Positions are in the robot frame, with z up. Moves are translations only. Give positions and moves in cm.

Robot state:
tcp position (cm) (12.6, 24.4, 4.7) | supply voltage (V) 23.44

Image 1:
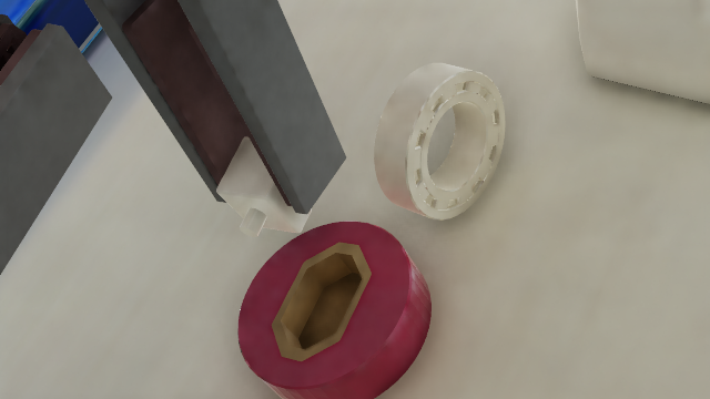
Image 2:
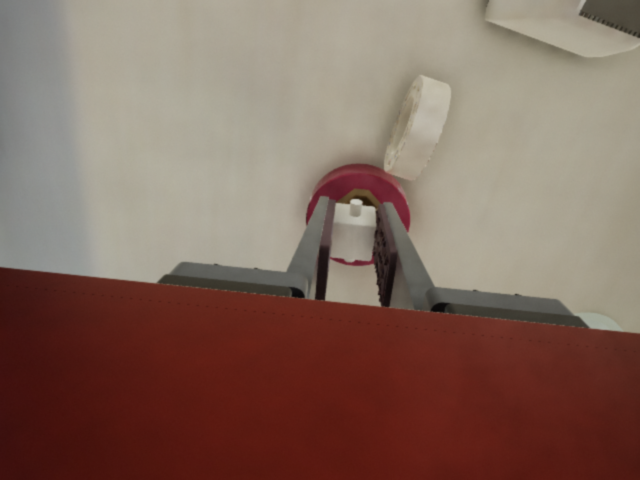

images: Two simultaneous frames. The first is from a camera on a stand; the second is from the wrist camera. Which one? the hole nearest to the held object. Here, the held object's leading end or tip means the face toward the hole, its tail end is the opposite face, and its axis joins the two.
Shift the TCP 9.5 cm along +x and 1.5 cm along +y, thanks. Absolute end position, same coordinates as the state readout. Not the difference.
(22.1, 25.9, 4.7)
